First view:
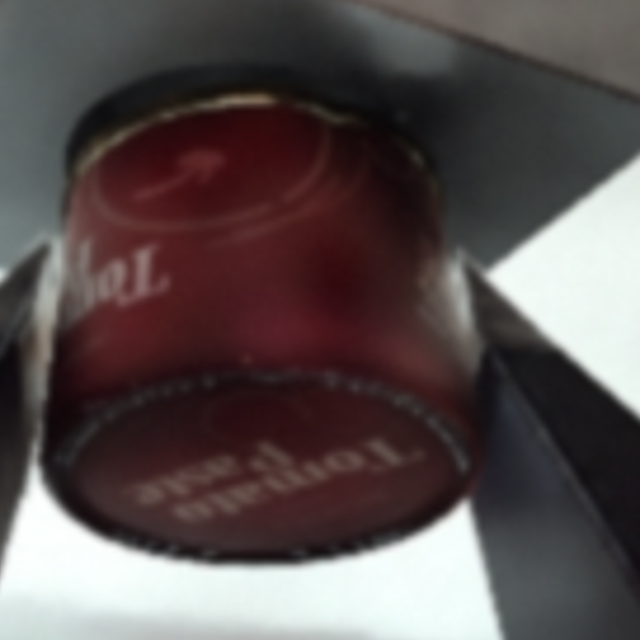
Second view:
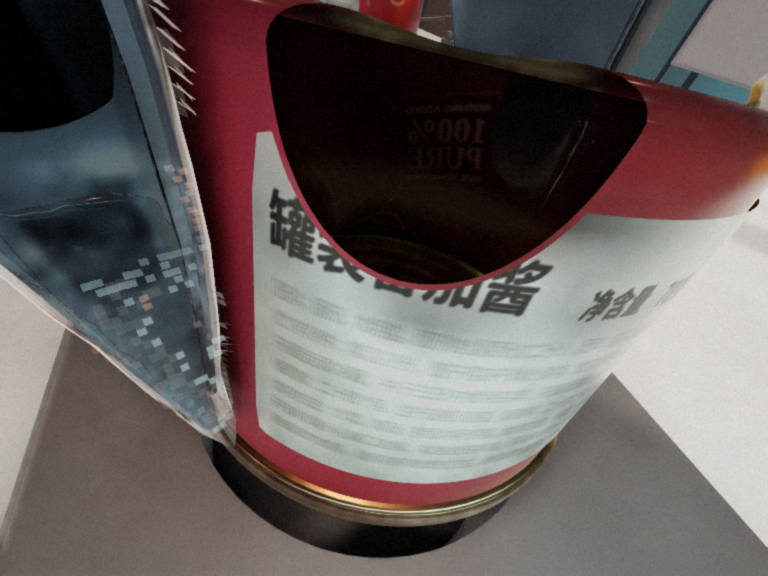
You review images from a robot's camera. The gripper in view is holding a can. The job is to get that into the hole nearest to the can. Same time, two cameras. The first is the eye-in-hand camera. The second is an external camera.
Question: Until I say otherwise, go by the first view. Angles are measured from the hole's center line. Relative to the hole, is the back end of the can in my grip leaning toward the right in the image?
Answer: Yes
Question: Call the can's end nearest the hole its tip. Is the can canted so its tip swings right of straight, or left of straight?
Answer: Left
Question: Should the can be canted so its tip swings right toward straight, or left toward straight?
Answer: Right
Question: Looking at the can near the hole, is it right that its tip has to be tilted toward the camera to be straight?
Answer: Yes
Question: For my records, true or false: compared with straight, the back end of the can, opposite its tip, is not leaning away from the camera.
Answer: True
